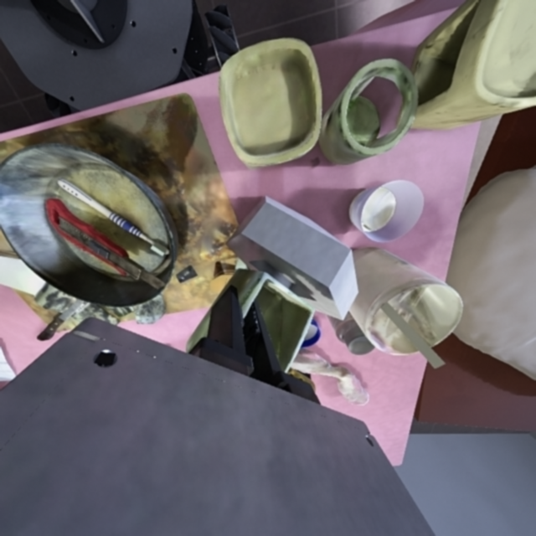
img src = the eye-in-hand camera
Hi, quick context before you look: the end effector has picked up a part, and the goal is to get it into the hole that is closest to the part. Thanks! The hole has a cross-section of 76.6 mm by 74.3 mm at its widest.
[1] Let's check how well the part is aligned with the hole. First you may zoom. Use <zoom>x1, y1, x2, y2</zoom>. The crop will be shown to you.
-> <zoom>200, 170, 370, 340</zoom>
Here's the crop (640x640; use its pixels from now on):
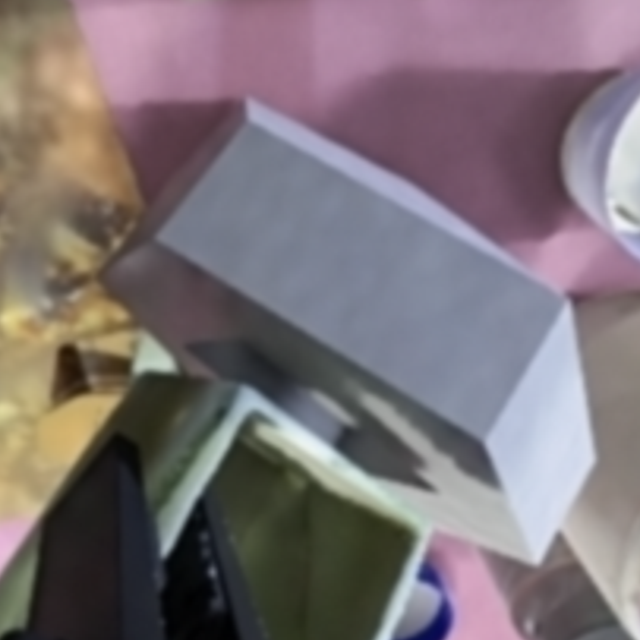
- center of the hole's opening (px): [298, 412]
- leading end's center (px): [279, 438]
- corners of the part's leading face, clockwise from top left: [140, 363], [245, 379], [442, 527], [300, 475]
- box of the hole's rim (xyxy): [175, 336, 448, 499]
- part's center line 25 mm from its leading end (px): [233, 518]
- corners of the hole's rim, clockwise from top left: [175, 342], [257, 336], [448, 499], [325, 462]
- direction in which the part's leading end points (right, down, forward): [0.51, -0.83, 0.22]
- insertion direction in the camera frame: [0.56, -0.80, 0.22]
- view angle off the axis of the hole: 78.2°
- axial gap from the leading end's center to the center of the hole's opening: 15.3 mm
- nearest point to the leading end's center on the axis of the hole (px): [272, 451]
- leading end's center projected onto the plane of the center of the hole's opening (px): [309, 394]

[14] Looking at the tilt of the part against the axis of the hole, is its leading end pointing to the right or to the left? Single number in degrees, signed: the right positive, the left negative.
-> -3.7

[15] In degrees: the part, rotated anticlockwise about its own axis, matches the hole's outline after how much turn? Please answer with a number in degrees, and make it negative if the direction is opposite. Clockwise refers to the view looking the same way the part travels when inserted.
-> 5.9

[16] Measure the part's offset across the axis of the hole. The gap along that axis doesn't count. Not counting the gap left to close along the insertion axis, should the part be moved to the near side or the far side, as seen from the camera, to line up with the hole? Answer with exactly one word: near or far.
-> far

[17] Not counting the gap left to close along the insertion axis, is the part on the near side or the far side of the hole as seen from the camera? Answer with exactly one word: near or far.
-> near

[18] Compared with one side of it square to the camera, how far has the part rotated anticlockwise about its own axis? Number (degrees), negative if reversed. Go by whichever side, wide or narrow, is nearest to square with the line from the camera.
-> -30.8
